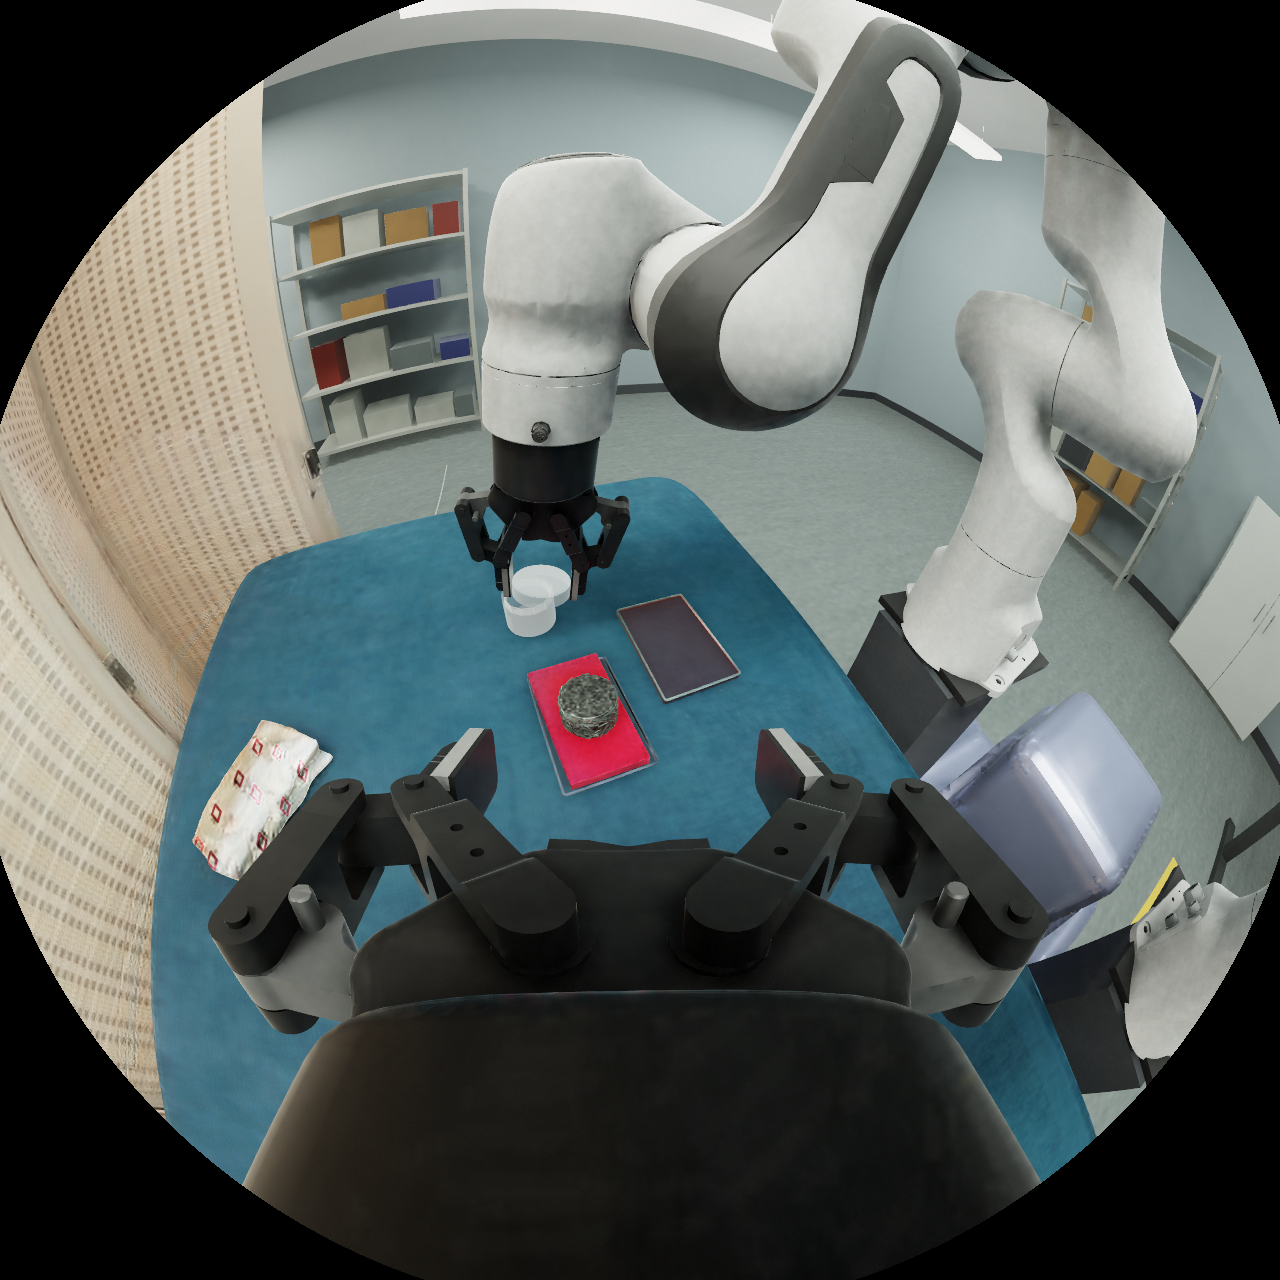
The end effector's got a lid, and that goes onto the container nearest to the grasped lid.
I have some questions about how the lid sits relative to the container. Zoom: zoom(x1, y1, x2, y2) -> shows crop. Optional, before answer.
zoom(480, 520, 620, 660)
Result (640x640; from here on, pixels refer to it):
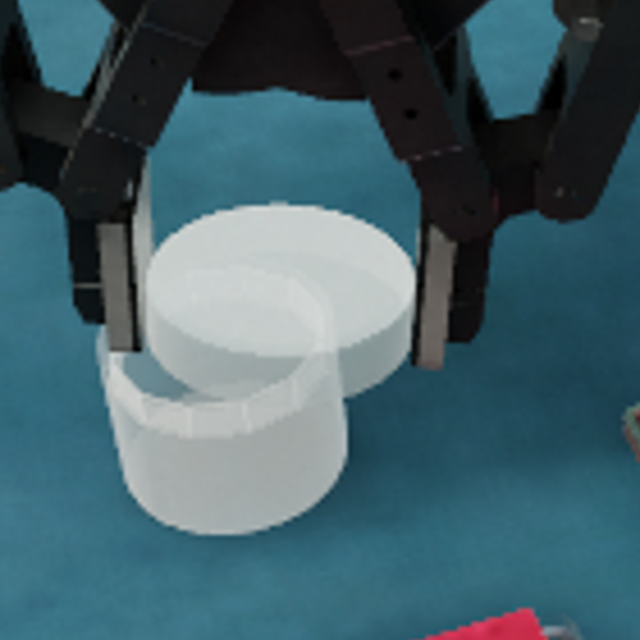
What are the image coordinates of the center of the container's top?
(216, 335)
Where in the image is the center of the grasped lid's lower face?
(279, 325)
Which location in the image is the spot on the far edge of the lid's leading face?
(266, 252)
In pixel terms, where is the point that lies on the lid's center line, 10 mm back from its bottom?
(280, 284)
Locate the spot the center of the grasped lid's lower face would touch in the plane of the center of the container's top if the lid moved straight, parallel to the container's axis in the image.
(288, 389)
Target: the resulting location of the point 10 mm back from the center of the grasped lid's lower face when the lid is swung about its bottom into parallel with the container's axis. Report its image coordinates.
(274, 286)
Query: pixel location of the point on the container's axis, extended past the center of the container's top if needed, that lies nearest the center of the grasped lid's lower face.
(205, 272)
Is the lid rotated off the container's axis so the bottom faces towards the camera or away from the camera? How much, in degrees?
Towards, 3°
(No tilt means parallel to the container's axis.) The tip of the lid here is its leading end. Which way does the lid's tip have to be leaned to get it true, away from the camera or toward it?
Away
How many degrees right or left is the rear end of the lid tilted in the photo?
7° right.
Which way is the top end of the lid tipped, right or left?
It's tipped right.
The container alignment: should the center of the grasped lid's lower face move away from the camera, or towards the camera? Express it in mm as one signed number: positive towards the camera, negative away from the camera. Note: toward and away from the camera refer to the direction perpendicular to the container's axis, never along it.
-21
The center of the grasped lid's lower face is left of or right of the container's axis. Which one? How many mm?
Right, 13 mm
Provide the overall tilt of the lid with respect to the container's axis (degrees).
8°
